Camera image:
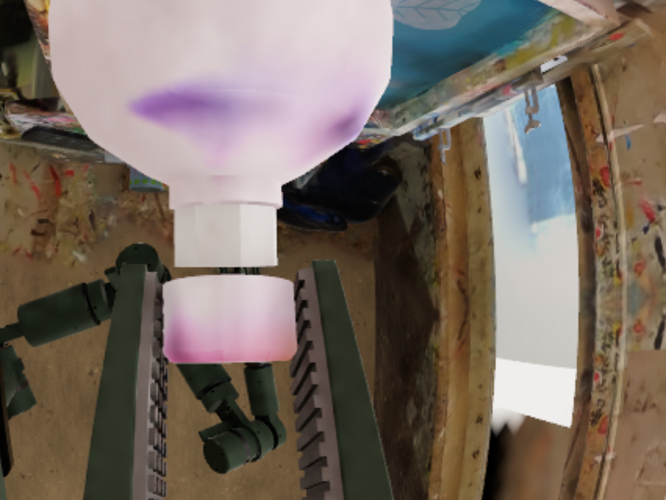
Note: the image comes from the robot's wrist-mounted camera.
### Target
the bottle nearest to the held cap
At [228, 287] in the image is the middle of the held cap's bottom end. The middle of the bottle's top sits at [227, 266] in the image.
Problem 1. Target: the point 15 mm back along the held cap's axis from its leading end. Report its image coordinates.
[230, 358]
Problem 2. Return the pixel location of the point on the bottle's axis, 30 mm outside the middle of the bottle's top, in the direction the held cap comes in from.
[229, 400]
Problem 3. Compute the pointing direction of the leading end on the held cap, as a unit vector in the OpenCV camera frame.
[-0.03, -0.92, 0.39]
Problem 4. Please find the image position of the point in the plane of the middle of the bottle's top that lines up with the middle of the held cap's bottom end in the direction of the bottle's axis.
[228, 266]
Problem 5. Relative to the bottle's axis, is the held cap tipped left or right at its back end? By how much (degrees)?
right, 0.3 degrees
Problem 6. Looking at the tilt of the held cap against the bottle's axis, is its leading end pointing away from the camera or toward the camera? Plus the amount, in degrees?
away, 13.7 degrees
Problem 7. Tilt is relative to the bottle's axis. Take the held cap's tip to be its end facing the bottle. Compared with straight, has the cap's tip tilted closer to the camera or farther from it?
Farther from the camera.
